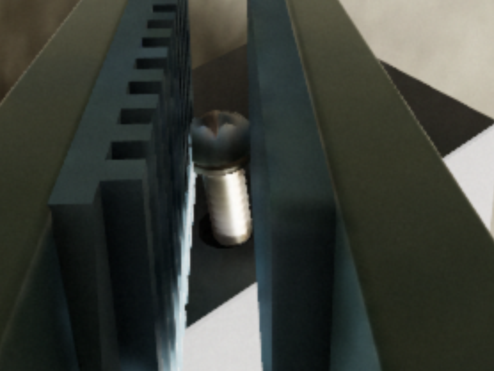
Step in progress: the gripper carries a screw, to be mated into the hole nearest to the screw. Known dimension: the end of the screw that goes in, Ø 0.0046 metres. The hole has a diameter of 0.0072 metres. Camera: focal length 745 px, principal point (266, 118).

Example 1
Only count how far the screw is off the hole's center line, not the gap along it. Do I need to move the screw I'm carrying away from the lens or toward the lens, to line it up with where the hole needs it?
I need to move it away from the lens.
